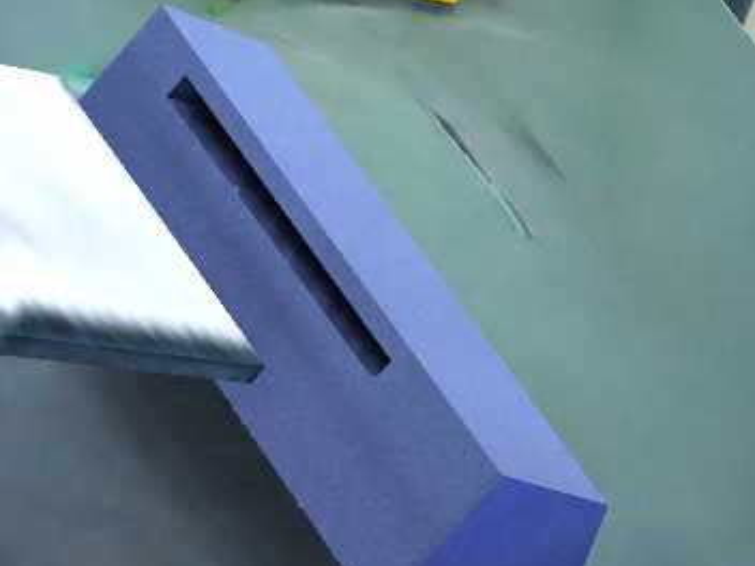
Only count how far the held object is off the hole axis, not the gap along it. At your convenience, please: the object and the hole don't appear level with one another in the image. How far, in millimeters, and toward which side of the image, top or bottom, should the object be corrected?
Toward the top, 7.7 mm

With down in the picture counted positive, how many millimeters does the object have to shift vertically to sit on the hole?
-7.7 mm

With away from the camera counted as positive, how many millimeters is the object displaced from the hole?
11.5 mm

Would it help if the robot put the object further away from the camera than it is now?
No

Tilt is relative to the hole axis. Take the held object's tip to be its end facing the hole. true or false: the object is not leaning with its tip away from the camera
true

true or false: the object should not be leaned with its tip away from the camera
false

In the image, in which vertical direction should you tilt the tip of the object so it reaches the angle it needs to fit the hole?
Down
